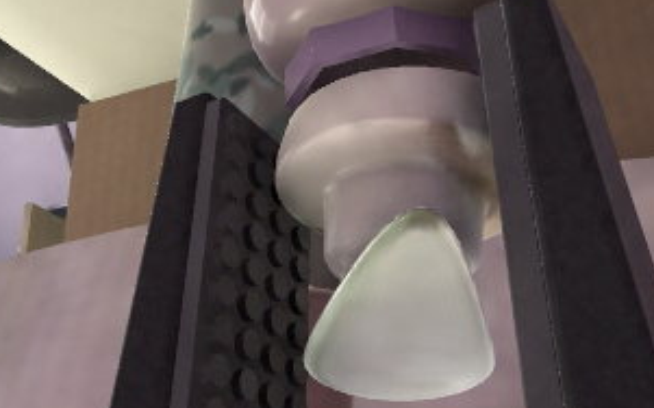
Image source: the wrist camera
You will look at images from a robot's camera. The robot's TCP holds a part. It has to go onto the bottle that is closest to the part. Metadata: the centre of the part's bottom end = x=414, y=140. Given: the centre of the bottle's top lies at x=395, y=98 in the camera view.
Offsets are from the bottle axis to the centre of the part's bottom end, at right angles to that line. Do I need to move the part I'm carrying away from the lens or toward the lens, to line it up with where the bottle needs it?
I need to move it toward the lens.
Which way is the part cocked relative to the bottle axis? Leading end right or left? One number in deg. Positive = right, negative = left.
5
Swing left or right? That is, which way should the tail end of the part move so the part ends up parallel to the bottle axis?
Right
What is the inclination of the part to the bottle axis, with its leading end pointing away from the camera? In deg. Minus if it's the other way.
10
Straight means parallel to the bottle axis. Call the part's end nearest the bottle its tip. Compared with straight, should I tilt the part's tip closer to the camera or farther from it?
Closer to the camera.
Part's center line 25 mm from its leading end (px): x=412, y=339
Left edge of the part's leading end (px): x=287, y=142
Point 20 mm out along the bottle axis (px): x=408, y=256
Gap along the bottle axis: 5 mm
